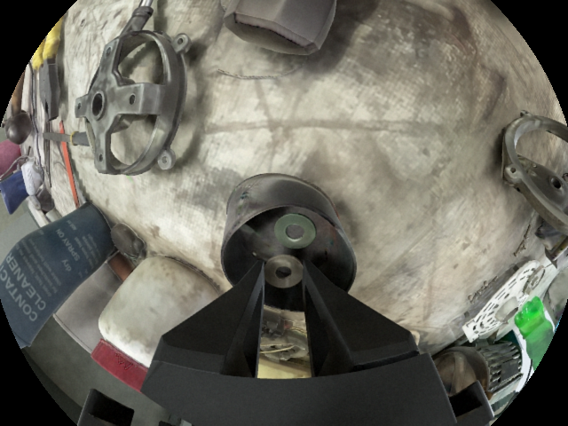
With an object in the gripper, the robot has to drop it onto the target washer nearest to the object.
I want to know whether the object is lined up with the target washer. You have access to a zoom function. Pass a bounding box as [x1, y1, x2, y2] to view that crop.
[220, 190, 330, 300]
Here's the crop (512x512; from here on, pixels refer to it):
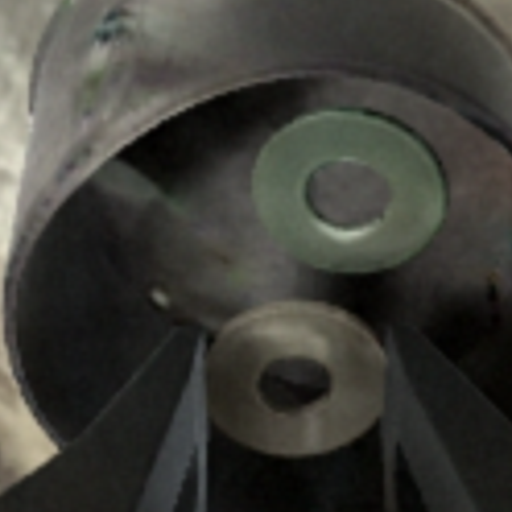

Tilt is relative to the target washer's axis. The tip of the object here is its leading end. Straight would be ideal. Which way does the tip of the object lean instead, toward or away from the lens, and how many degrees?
Away from the lens, 9°

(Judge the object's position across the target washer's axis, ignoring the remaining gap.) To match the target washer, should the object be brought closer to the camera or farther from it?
Closer

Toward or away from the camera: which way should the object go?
Toward the camera

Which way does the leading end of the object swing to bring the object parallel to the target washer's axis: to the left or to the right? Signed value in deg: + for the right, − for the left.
8

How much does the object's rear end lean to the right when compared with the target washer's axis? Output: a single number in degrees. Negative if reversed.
8

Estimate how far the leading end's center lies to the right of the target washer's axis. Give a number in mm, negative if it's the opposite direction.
-2.4

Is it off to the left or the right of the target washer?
left

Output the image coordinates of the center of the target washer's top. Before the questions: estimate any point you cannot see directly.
[349, 197]

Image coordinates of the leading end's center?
[294, 377]

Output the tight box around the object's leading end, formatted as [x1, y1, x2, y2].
[199, 299, 389, 446]

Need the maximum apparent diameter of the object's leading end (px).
190

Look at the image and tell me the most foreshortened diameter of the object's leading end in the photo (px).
147

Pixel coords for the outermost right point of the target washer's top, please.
[446, 216]

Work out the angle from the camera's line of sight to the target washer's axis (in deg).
35

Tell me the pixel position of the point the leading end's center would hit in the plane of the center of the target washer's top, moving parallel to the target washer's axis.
[317, 269]
